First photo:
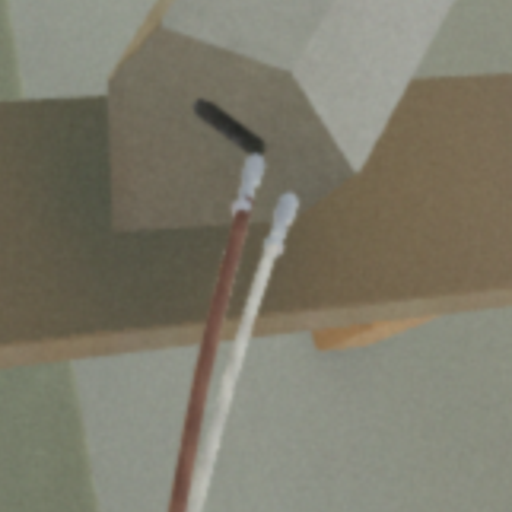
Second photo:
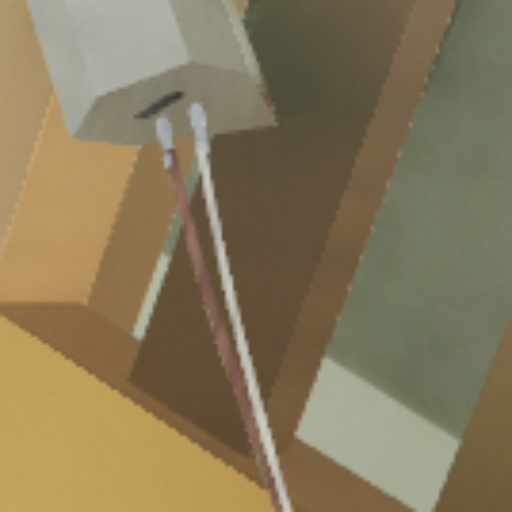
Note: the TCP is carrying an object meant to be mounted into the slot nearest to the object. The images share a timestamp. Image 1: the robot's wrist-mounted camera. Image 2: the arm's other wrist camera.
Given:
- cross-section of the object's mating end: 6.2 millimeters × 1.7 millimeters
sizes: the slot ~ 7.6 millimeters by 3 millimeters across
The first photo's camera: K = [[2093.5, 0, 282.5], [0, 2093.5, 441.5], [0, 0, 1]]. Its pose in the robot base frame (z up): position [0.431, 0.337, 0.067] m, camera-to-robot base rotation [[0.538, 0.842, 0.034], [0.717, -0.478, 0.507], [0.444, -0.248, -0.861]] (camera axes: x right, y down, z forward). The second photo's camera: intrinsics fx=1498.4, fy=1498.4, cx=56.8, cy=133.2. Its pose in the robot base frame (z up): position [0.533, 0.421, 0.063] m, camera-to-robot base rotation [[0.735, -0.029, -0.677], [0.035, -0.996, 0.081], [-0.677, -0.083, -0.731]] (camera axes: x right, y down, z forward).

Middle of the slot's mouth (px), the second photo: (159, 106)

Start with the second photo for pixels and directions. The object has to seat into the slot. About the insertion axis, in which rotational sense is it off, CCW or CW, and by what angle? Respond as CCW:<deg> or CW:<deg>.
CW:17

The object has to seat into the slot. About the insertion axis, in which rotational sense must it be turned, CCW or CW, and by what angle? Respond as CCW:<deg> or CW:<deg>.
CCW:17
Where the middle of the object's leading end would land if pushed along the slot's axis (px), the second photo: (168, 85)

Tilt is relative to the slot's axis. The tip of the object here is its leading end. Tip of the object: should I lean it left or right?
Left.

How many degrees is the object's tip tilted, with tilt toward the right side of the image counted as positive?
5°
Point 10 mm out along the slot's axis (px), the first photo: (179, 212)
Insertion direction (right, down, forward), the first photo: [0.42, -0.79, 0.44]
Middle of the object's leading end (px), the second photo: (178, 111)
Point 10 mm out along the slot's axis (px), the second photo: (183, 175)
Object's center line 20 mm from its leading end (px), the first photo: (230, 338)

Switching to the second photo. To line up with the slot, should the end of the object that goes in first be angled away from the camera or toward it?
toward
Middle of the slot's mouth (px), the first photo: (229, 127)
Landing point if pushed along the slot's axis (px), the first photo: (291, 145)
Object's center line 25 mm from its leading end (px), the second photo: (217, 276)
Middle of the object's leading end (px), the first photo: (273, 176)

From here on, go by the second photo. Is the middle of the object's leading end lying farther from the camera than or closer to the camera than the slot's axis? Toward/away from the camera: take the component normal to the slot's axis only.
Closer

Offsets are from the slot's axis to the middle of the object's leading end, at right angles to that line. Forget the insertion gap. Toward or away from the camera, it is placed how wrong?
Too much toward the camera
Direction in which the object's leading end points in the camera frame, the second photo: [-0.13, -0.76, 0.63]

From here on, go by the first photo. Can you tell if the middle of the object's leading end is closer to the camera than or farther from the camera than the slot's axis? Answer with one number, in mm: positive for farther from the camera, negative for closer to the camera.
-2.7

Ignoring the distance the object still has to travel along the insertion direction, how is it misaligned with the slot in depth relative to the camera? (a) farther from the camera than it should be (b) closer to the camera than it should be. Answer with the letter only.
b
